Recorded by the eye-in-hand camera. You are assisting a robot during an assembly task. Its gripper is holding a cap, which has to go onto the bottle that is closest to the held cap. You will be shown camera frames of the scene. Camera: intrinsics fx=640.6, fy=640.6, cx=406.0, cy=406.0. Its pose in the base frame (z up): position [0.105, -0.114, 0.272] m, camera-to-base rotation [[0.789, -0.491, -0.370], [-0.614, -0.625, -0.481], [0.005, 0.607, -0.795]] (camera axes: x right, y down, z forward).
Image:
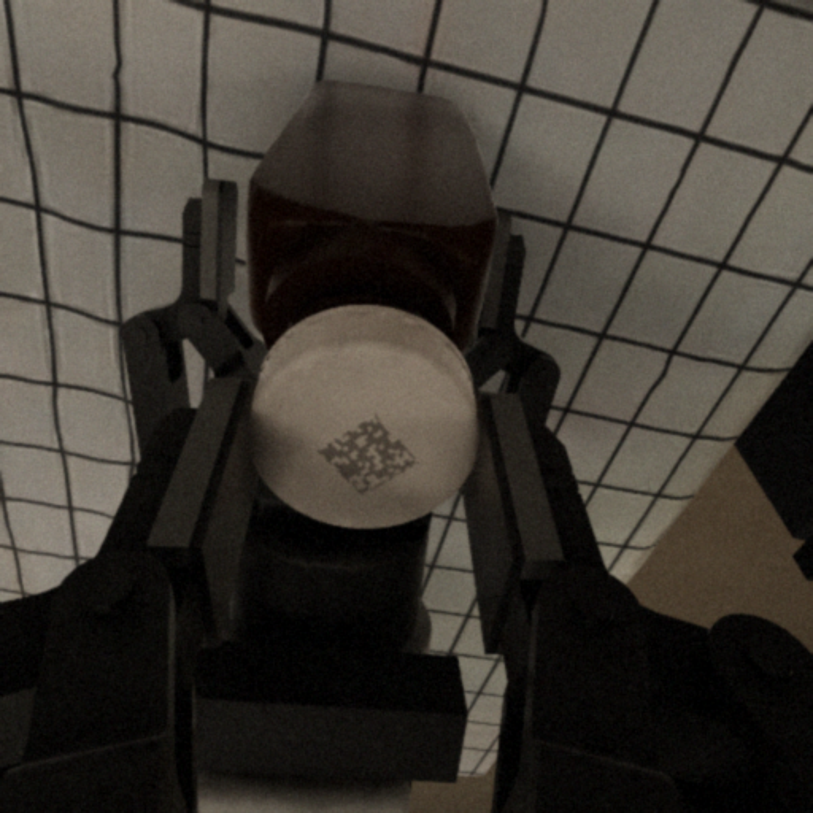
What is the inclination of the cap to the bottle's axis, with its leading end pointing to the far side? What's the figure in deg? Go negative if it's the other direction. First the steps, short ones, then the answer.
Leading end at (366, 403)
10 mm back along its center line: (364, 436)
If it were straight, that would be at (363, 439)
The difference has a component of 3.0 px to the near side
At about 4.6 px/mm, that's 3.0 / 4.6 = 0.7 mm
Its rear end leans asin(0.7 / 10) = 4° that way, so its leading end points to the far side
Answer: +4
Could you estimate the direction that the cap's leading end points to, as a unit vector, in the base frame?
[-0.05, -0.04, -1.00]
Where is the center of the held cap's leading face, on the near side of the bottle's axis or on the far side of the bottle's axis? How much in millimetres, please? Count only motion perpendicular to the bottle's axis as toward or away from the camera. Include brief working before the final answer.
Leading end at (366, 403), bottle at (358, 363)
Gap along the axis ≈ 23.3 mm
Pushed straight on, it lands at (371, 335)
Its miss has a component of 28.6 px to the near side
Scale that way ≈ 4.01 px/mm
Offset = 28.6 / 4.01 = 7.1 mm
Answer: 7.1 mm to the near side
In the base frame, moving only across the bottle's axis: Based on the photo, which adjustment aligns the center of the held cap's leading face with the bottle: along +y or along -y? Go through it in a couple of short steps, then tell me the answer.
Move right ≈ -2.2 mm, along [0.71, -0.70, 0.00]
Move to the far side ≈ 7.1 mm, along [-0.70, -0.71, 0.00]
y: -2.2 × -0.7 + 7.1 × -0.71 = -3.5 mm
Answer: -y
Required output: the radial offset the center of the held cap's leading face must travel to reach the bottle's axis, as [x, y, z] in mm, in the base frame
[-6.5, -3.6, 0.0]
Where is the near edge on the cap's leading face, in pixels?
(375, 304)
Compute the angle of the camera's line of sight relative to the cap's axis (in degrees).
33
